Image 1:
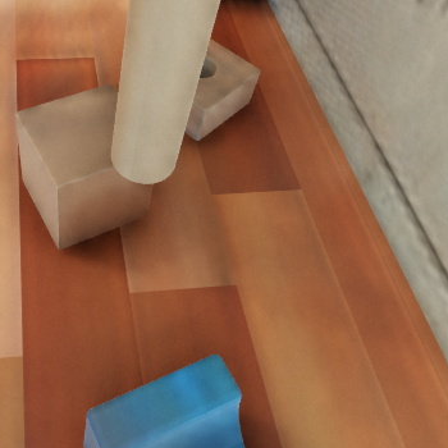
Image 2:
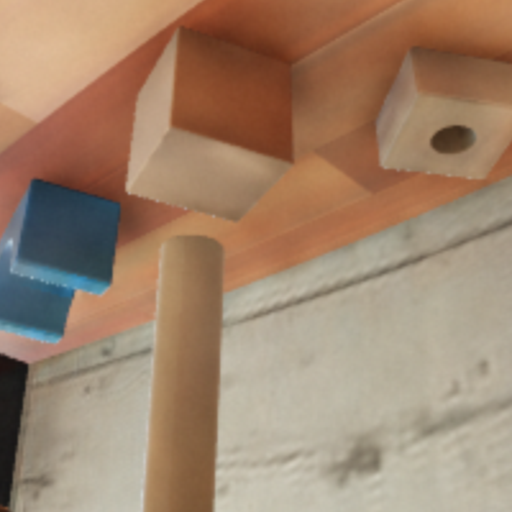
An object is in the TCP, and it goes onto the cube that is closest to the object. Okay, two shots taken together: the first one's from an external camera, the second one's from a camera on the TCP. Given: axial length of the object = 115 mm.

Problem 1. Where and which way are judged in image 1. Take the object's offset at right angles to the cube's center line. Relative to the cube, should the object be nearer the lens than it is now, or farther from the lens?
Farther
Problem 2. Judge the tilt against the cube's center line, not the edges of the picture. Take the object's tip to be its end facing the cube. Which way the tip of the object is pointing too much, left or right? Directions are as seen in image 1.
It points too much to the left.
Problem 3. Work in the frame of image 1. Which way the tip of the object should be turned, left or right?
It should be turned to the right.
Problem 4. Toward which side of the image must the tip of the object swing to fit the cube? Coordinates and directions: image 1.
Right
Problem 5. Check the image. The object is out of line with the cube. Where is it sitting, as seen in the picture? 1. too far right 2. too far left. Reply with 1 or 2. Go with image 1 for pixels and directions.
1
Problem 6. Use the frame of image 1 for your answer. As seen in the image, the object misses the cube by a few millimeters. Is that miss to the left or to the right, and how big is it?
To the right, 15 mm
